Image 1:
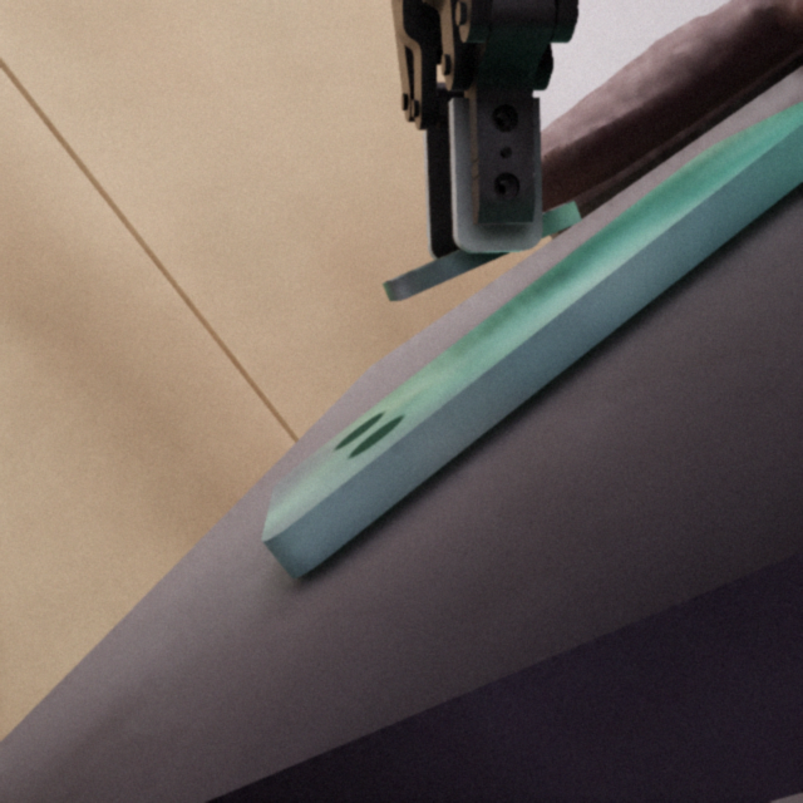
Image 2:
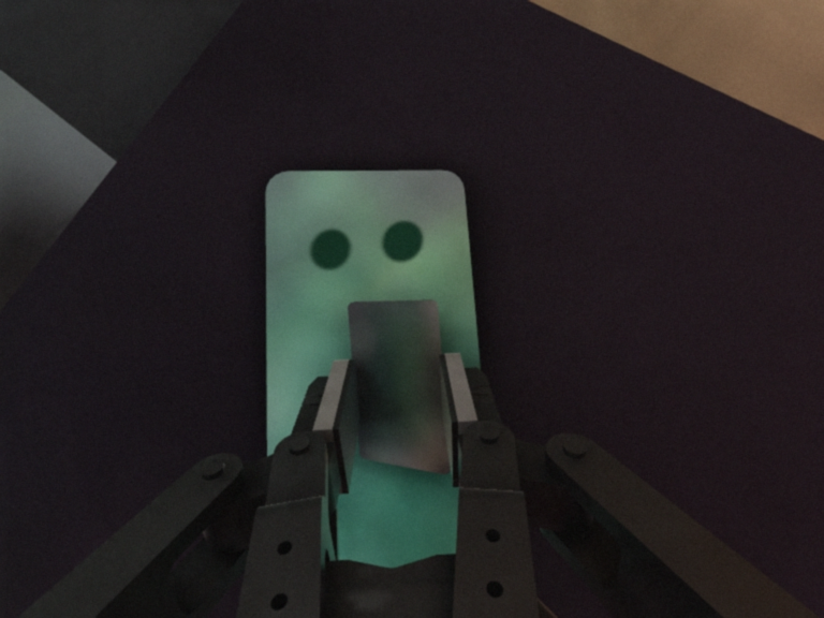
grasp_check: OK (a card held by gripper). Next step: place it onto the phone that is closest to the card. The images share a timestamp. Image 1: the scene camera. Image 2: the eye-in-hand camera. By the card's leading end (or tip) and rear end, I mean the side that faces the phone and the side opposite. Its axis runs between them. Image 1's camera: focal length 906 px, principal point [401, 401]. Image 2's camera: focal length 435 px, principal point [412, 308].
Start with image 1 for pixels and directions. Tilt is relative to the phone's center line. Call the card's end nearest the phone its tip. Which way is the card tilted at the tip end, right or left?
Left
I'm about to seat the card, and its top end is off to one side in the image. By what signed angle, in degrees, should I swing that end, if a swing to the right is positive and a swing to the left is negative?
-14°
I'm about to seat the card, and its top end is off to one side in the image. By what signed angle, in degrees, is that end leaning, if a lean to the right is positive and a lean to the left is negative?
14°
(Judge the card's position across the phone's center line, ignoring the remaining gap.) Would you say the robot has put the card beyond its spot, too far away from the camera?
Yes
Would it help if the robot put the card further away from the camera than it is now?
No
